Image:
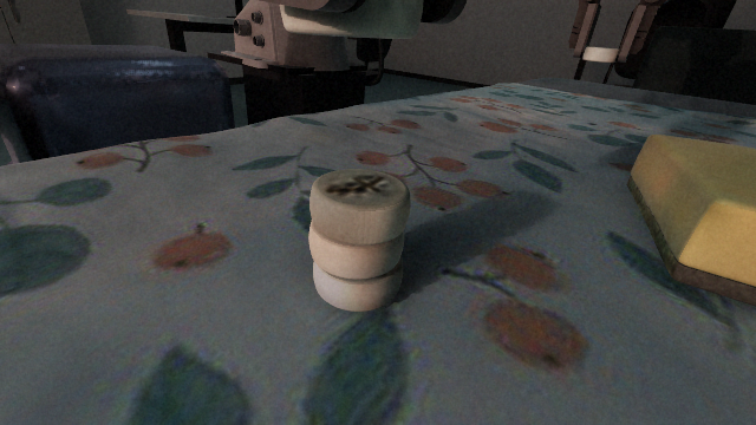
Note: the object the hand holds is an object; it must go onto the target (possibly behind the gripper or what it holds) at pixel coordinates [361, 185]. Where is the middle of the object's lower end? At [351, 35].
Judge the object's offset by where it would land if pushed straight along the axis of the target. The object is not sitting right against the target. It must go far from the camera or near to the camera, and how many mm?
Far from the camera, by 5.7 mm.
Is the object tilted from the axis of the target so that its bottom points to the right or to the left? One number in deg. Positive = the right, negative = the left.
+2
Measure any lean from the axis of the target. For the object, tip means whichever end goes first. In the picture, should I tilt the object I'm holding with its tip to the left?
Yes
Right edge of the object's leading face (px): [417, 38]
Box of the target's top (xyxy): [311, 167, 410, 208]
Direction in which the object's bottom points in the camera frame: [-0.04, 0.88, 0.47]
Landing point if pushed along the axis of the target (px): [345, 194]
